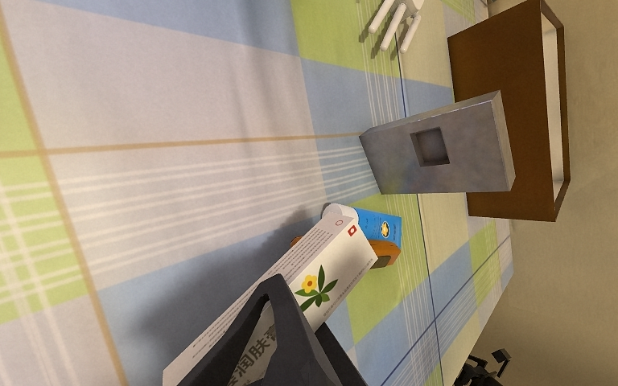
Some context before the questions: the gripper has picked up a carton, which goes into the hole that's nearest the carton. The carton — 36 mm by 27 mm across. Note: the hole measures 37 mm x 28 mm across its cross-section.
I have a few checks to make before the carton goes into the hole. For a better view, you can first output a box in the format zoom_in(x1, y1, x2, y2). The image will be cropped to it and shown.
zoom_in(160, 66, 480, 386)
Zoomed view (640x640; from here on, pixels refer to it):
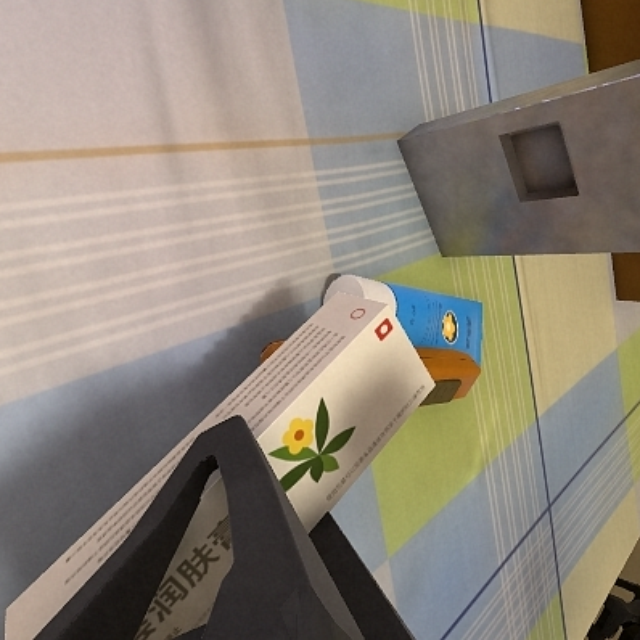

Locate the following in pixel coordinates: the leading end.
[385, 336]

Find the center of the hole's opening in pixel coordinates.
[538, 164]

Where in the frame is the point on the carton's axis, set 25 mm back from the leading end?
[335, 389]

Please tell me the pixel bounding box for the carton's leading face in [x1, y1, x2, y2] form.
[337, 290, 436, 385]

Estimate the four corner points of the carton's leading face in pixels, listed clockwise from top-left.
[337, 290], [389, 303], [436, 385], [382, 362]

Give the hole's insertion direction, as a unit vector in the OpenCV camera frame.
[0.66, -0.53, 0.54]

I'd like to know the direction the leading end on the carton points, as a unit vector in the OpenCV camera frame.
[0.70, -0.61, 0.36]

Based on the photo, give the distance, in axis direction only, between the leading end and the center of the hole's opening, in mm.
127 mm

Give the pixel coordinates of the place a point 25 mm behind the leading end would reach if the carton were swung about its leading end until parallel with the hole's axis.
[340, 386]

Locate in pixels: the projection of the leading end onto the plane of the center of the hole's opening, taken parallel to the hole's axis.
[530, 173]

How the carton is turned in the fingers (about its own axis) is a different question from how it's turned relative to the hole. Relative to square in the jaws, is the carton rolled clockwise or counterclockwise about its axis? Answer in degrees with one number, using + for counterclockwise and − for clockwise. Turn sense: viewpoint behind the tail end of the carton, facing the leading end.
0.8

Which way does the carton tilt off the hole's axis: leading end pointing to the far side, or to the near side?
Near side

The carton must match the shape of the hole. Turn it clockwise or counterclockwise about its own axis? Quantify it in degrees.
Clockwise, 0.1 deg

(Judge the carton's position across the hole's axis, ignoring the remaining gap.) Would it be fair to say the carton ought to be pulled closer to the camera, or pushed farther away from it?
pulled

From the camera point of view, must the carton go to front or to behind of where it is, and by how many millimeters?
To front, 6 mm
